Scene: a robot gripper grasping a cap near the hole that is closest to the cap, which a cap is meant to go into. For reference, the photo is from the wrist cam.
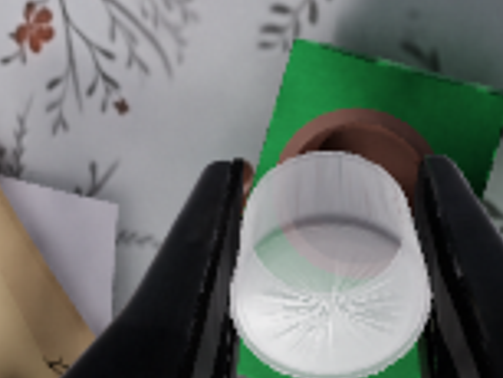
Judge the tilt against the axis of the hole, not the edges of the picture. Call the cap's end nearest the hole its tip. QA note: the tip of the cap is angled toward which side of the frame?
Left
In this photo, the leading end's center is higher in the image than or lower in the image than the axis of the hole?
lower
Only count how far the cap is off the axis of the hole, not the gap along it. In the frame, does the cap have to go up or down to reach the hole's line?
It has to go up in the frame.
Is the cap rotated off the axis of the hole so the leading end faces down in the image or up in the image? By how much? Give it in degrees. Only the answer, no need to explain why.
12.5° up
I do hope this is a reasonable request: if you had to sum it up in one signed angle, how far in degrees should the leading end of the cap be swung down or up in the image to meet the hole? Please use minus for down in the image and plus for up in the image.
-12.5°
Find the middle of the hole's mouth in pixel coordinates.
[356, 194]
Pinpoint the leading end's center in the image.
[327, 227]
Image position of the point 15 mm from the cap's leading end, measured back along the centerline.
[329, 271]
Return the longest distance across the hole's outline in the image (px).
146
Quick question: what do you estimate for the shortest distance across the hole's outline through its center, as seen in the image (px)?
140
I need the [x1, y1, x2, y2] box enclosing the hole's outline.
[285, 122, 430, 264]
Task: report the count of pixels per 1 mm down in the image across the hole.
5.3
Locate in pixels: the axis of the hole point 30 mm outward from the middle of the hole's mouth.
[309, 227]
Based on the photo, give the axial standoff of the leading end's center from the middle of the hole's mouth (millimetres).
19.3
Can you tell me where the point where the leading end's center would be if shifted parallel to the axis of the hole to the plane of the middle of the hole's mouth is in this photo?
[354, 206]
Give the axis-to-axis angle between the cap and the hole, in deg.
20.4
